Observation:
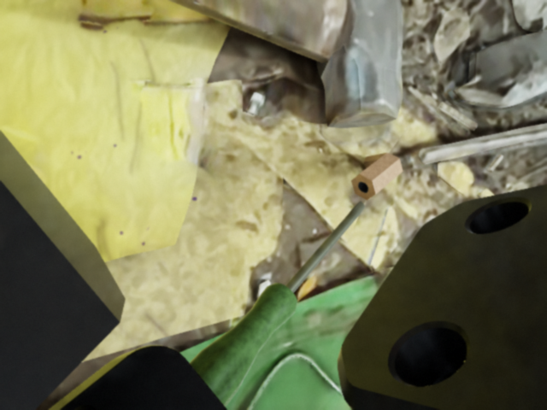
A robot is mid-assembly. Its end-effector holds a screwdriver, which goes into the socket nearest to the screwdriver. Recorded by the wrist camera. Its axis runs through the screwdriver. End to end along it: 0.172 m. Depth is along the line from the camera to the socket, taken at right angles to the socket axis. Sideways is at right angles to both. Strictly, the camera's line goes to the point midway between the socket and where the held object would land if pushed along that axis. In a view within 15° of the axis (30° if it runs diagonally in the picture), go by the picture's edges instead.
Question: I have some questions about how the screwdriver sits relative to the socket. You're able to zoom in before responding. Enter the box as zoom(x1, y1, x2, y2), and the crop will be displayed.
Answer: zoom(320, 150, 420, 250)
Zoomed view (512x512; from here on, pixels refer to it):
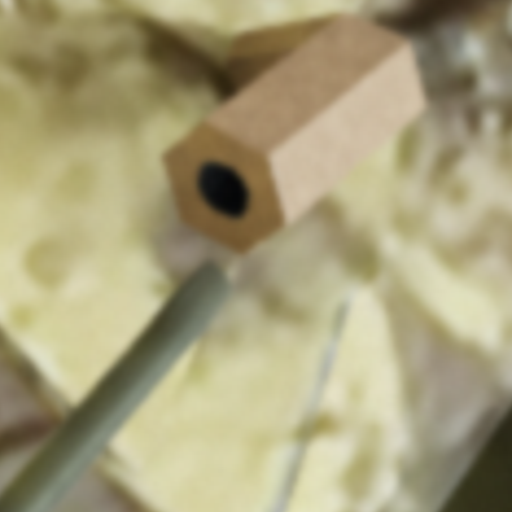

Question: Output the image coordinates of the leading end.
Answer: (221, 274)

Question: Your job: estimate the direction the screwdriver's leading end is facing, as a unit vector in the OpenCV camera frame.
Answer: [0.60, -0.54, 0.59]

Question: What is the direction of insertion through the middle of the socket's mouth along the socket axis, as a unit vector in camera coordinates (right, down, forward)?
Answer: [0.69, -0.48, 0.55]

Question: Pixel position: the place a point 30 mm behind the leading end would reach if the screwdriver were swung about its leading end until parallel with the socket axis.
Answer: (50, 420)

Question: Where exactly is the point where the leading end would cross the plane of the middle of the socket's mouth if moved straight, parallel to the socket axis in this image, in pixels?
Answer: (270, 232)

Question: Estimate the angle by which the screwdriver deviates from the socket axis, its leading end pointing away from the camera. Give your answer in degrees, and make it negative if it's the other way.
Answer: 2

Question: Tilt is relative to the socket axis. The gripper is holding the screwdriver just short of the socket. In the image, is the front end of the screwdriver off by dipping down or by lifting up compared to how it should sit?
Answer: up

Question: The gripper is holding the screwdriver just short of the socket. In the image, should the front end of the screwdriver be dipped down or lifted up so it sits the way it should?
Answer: down

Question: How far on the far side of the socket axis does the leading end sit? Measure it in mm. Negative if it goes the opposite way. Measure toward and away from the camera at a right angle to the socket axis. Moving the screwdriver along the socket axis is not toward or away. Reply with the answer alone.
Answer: -1.0
